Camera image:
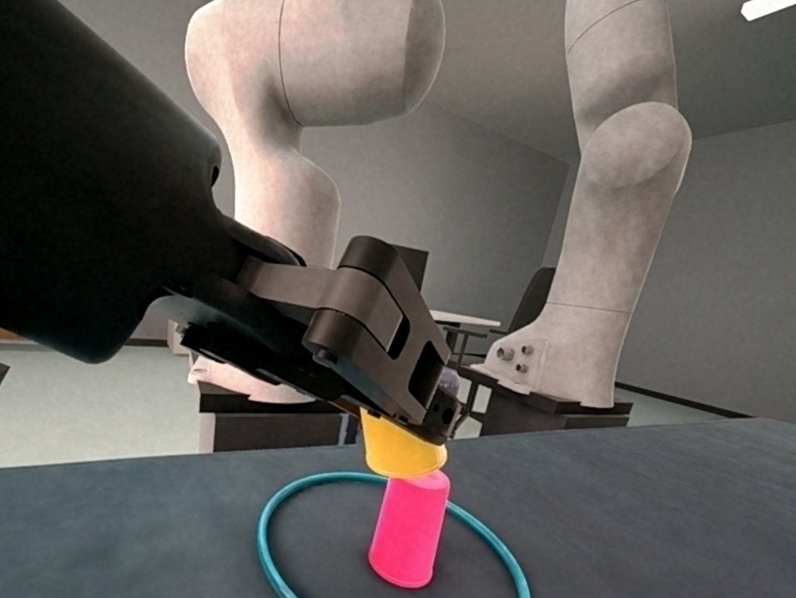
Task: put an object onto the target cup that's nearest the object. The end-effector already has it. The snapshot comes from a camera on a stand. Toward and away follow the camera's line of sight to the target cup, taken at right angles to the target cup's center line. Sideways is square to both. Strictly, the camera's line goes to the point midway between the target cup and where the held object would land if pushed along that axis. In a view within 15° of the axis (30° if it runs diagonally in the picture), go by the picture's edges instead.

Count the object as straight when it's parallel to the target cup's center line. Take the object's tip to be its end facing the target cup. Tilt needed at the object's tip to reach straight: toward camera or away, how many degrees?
Toward, 9°
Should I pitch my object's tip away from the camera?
No.
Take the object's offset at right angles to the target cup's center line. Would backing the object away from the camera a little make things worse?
No
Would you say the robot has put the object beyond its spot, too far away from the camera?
No
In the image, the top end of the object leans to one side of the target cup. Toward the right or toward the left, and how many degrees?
Toward the left, 17°
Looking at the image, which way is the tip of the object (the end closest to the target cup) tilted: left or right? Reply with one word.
right
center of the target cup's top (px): (421, 472)
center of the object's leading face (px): (405, 456)
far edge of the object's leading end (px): (409, 438)
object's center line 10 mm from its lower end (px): (403, 437)
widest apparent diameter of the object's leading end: 80 px
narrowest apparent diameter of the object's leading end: 40 px
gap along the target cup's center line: 9.7 mm
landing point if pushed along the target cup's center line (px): (401, 474)
